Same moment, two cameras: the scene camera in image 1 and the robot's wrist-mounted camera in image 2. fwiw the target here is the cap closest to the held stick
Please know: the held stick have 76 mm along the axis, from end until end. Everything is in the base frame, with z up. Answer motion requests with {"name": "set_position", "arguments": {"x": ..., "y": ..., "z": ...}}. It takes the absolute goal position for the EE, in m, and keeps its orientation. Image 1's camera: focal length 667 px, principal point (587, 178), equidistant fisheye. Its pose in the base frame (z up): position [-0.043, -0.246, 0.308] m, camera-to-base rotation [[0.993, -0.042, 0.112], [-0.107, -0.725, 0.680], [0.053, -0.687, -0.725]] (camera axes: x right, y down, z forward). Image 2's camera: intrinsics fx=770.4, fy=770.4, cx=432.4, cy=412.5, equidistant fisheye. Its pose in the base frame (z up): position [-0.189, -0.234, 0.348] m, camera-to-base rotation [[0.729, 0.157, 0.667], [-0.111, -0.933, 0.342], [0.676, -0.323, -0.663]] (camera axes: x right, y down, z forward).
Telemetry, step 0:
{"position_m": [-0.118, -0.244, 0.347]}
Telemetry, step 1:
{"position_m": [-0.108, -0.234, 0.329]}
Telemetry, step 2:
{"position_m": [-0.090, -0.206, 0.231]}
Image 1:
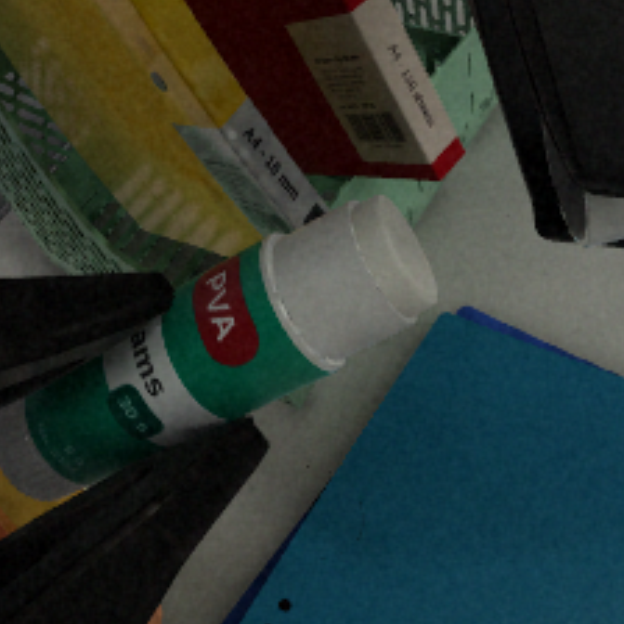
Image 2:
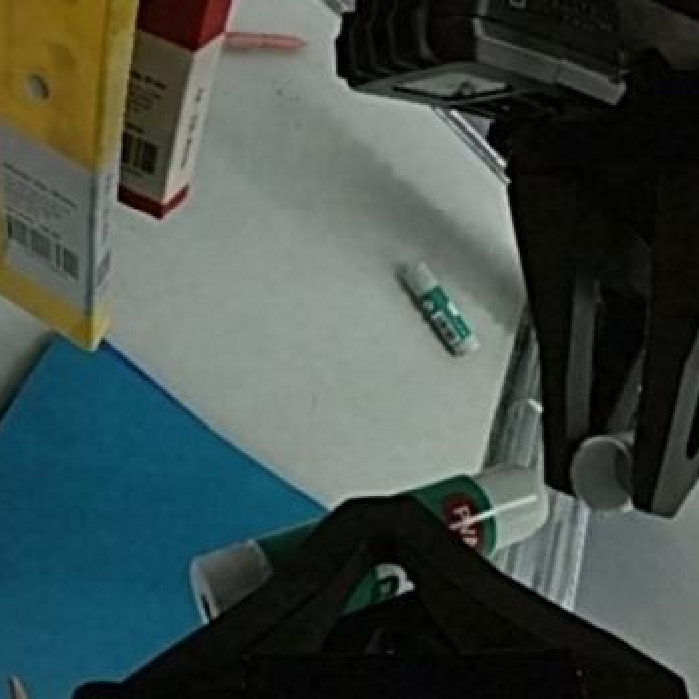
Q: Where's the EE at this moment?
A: [-0.090, -0.206, 0.231]
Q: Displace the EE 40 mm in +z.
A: {"name": "set_position", "arguments": {"x": -0.090, "y": -0.206, "z": 0.271}}
